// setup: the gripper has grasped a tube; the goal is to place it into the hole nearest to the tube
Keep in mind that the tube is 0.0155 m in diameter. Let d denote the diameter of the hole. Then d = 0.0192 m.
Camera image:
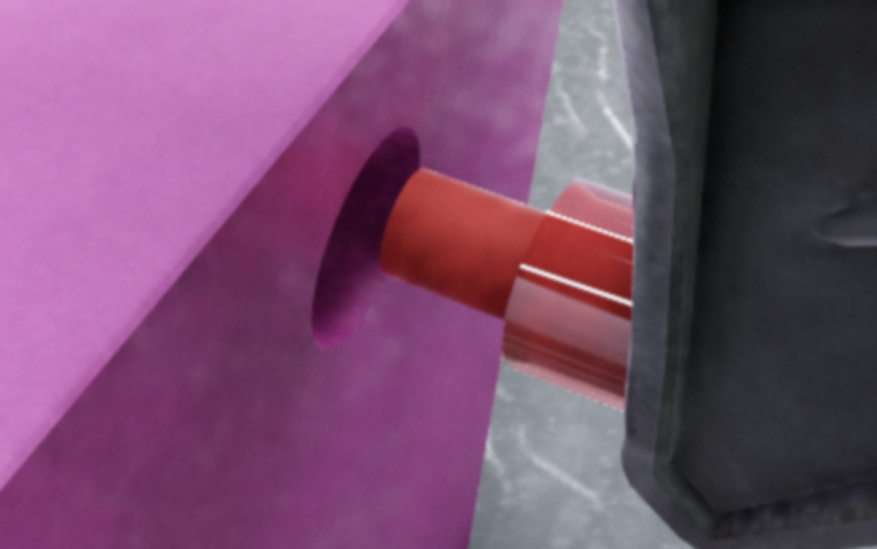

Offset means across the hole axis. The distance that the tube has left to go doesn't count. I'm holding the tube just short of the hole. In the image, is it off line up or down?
up
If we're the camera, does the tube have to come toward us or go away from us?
away from us
